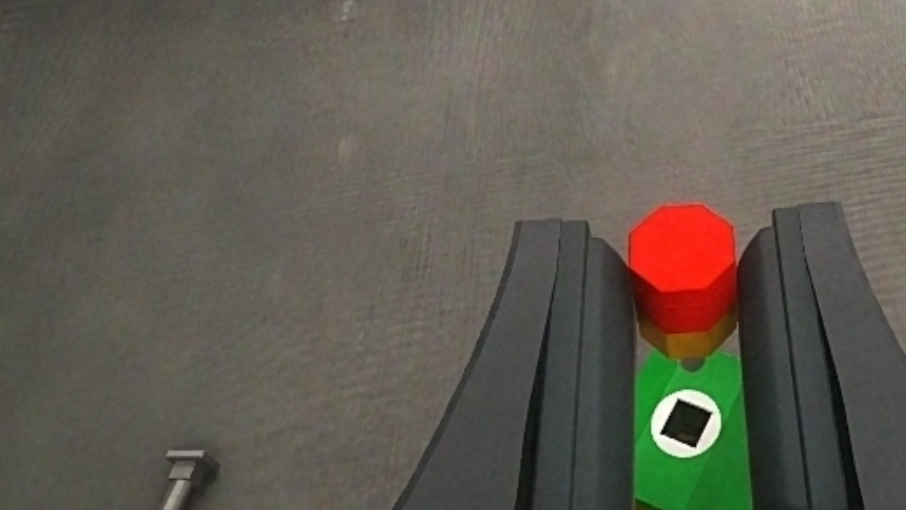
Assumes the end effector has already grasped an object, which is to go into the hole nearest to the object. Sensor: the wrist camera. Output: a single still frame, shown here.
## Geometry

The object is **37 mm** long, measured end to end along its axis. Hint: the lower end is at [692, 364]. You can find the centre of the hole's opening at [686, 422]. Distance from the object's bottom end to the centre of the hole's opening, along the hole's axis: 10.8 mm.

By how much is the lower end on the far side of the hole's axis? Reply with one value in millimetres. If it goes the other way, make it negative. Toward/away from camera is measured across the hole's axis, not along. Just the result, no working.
5.6
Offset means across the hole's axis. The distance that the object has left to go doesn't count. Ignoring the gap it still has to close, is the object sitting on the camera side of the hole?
No
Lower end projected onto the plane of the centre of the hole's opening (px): [695, 392]
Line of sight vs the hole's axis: 26°
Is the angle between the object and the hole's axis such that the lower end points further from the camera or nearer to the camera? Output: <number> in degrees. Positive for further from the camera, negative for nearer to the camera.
1
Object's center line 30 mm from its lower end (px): [684, 271]
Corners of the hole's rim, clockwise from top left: [678, 400], [710, 413], [694, 445], [662, 432]
